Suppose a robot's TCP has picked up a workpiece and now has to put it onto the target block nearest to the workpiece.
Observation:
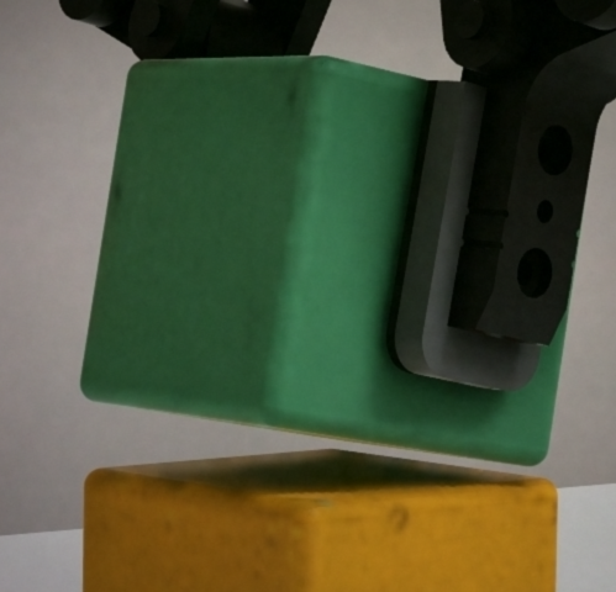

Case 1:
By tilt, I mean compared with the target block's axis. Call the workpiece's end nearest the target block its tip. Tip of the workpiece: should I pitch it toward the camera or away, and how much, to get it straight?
Away, 7°
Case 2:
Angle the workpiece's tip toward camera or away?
away
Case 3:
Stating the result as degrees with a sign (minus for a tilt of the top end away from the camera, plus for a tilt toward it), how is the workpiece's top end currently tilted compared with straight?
-7°
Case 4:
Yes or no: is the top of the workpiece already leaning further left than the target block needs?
no
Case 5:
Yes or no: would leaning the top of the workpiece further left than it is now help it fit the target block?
yes
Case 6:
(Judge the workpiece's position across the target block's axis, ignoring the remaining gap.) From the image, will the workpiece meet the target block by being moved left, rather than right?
No
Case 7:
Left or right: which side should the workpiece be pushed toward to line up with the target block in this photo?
right
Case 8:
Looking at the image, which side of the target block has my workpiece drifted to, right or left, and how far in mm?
Left, 1.7 mm
